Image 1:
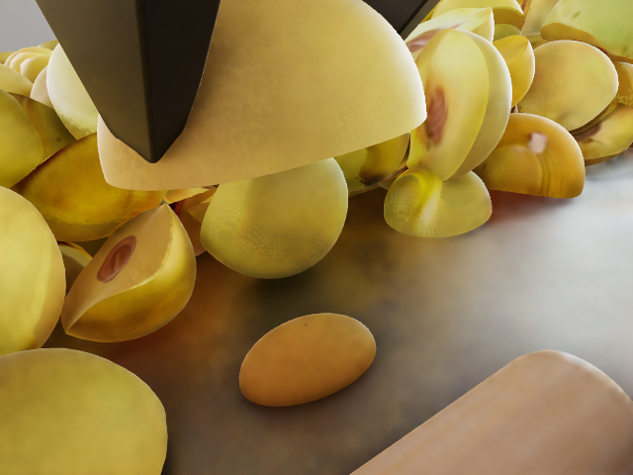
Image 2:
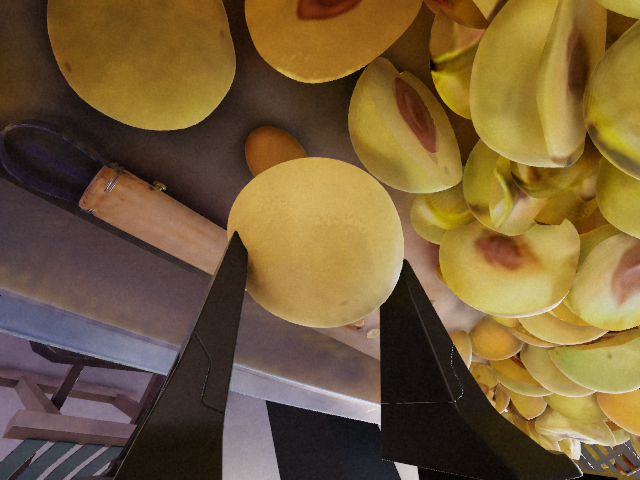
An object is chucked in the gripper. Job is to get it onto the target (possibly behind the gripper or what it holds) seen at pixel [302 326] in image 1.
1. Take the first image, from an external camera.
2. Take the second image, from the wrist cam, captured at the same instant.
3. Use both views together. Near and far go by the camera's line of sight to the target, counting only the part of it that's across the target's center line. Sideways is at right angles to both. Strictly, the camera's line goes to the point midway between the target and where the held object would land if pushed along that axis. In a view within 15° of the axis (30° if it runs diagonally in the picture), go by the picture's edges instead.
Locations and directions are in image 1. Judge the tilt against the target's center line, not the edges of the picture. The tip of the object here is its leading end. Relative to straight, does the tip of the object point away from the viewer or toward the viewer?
away

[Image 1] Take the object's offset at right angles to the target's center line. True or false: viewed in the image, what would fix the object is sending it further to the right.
False

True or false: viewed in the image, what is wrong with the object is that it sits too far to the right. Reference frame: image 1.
True

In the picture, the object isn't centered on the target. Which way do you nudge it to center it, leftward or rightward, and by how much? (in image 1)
Leftward, 2.3 mm
